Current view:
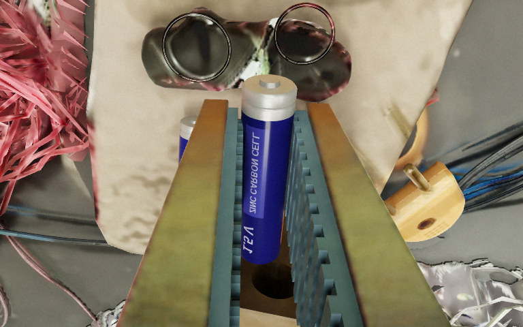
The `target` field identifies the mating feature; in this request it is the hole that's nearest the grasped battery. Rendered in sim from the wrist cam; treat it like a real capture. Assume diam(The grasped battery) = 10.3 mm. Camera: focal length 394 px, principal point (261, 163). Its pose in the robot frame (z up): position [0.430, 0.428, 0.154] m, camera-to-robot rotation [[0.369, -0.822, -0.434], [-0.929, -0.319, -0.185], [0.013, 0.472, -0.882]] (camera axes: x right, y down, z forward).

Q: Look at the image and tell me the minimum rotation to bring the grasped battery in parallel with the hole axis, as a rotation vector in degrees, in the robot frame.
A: [-1, 6, -6]
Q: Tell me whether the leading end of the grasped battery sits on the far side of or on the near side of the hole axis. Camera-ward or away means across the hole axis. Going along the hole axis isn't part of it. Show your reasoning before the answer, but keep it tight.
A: Leading end at (259, 249), hole at (276, 279)
Gap along the axis ≈ 6.9 mm
Pushed straight in, it lands at (255, 270)
Its miss has a component of 4.3 px to the far side
Scale that way ≈ 2.81 px/mm
Offset = 4.3 / 2.81 = 1.5 mm
So: far side
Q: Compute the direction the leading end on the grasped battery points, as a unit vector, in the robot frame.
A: [-0.94, -0.32, -0.11]
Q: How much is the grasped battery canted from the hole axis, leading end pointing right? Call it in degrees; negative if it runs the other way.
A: +4
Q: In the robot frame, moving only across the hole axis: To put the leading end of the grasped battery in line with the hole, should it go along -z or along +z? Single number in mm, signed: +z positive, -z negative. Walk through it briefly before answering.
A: Move right ≈ 5.5 mm, along [0.23, -0.96, 0.16]
Move to the far side ≈ -1.5 mm, along [0.04, -0.16, -0.99]
z: 5.5 × 0.16 + -1.5 × -0.99 = 2.4 mm
So: +2.4
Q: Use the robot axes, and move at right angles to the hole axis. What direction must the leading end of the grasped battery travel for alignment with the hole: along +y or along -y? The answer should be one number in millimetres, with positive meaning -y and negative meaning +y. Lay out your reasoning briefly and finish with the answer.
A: Move right ≈ 5.5 mm, along [0.23, -0.96, 0.16]
Move to the far side ≈ -1.5 mm, along [0.04, -0.16, -0.99]
y: 5.5 × -0.96 + -1.5 × -0.16 = -5.0 mm
So: +5.0
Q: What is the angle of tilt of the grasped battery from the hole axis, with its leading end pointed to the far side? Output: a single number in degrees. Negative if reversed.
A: +7
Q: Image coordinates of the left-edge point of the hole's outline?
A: (251, 274)
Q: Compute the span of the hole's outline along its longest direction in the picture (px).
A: 50 px
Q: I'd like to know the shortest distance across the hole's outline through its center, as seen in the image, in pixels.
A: 36 px
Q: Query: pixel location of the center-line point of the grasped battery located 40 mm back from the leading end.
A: (268, 101)
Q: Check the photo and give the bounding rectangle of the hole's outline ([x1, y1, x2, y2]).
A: [251, 261, 300, 299]
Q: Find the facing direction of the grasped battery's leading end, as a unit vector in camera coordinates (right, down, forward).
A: [-0.05, 0.83, 0.56]
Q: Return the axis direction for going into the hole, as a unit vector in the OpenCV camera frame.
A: [-0.14, 0.87, 0.47]
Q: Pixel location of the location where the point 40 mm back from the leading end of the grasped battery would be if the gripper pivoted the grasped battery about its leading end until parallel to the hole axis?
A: (287, 94)
